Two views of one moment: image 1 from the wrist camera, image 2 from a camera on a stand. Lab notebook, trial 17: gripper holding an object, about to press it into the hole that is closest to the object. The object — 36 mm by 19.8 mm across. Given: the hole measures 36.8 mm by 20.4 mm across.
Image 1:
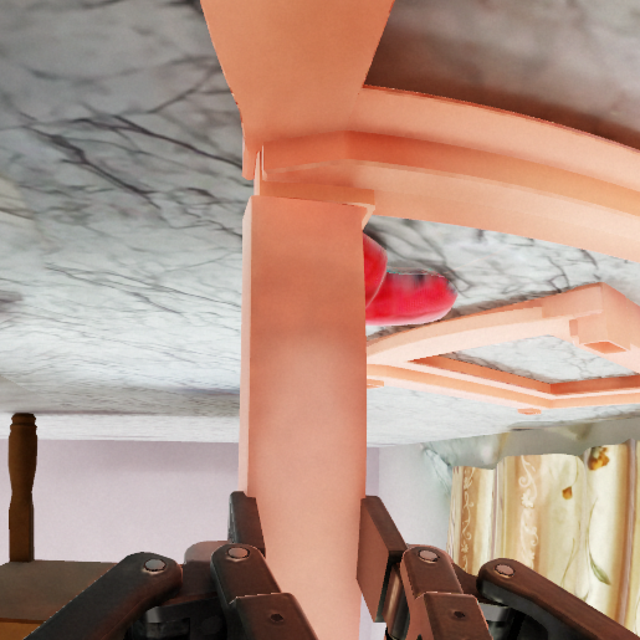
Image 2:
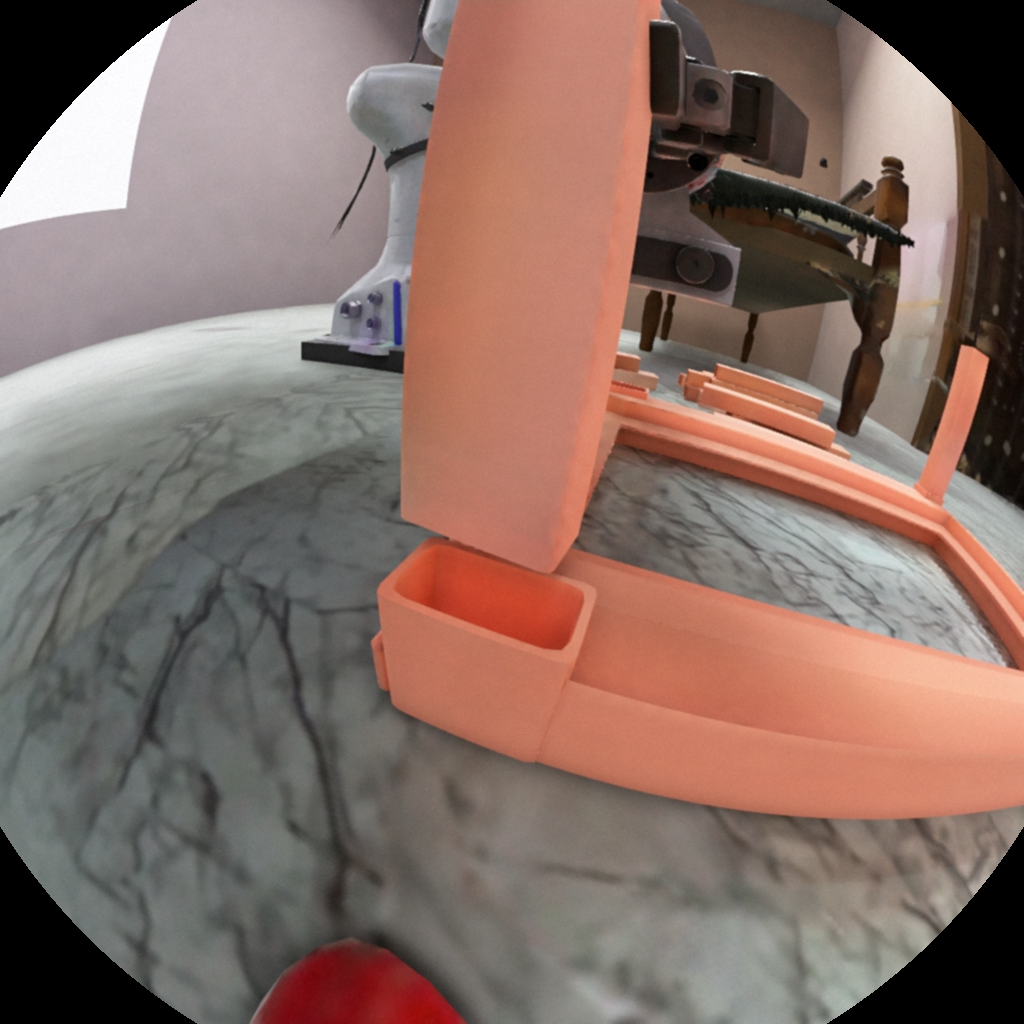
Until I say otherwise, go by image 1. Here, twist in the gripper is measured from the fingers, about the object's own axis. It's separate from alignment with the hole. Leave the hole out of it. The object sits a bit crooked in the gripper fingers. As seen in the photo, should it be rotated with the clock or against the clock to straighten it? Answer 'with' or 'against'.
against
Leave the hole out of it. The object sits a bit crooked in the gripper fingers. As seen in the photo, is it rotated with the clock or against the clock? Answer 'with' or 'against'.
with
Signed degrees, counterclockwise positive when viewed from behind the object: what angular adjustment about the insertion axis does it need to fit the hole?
+5
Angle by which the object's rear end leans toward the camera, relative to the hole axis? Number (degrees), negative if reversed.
1
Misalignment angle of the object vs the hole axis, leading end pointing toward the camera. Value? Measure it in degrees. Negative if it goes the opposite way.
-1
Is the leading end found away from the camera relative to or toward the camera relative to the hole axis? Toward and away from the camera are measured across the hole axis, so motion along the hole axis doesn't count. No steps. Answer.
toward
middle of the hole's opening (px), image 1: x=313, y=214
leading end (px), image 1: x=300, y=213
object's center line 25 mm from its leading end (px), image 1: x=301, y=283
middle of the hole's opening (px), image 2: x=490, y=591
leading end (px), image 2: x=490, y=524
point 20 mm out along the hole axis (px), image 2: x=500, y=504
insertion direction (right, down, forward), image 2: [-0.12, 0.86, 0.49]
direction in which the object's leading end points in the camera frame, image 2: [-0.12, 0.87, 0.48]
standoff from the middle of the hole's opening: 7 mm
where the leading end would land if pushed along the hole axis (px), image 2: x=487, y=548
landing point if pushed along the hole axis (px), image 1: x=300, y=196
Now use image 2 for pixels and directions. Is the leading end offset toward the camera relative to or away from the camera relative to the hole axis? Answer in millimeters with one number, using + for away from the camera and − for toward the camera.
15
